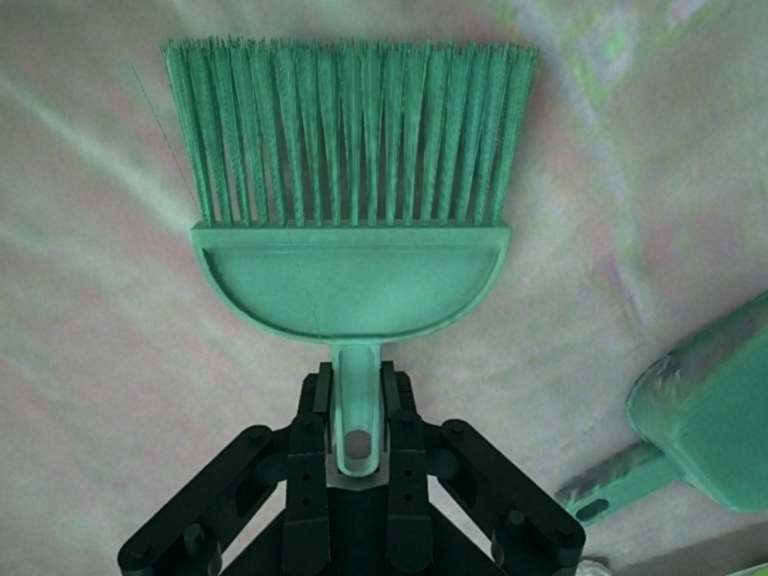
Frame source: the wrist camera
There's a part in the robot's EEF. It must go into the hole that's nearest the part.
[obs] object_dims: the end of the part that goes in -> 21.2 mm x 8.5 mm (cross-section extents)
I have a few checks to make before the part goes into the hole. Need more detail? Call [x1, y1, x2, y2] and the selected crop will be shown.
[250, 350, 440, 540]
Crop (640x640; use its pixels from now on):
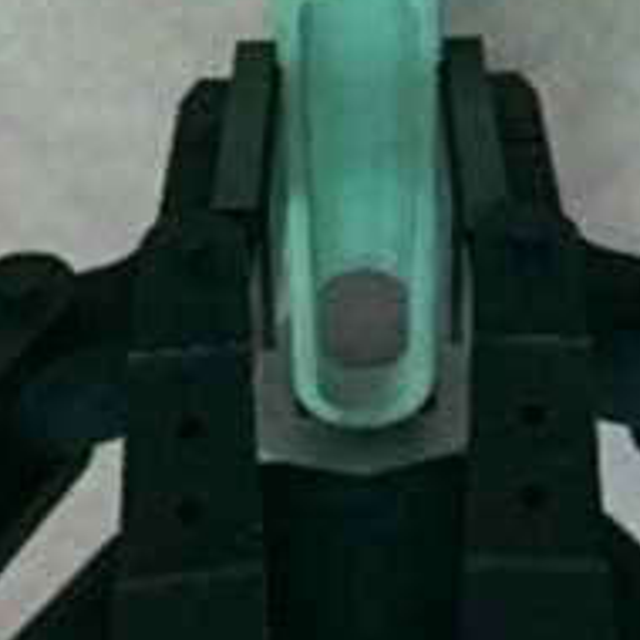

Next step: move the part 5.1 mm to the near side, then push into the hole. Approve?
No. That move goes the wrong way. Move the part 5.1 mm to the far side. Then guide it straight in.

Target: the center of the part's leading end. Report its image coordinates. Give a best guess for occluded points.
[365, 407]

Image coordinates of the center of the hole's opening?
[364, 388]

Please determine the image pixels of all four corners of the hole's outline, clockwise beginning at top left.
[295, 366], [435, 361], [437, 412], [291, 417]

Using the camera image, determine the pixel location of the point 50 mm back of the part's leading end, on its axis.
[360, 150]

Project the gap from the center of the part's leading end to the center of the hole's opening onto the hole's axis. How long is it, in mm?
1.8 mm

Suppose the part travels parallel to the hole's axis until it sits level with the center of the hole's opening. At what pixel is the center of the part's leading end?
[365, 415]

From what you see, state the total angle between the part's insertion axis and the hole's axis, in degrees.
2°
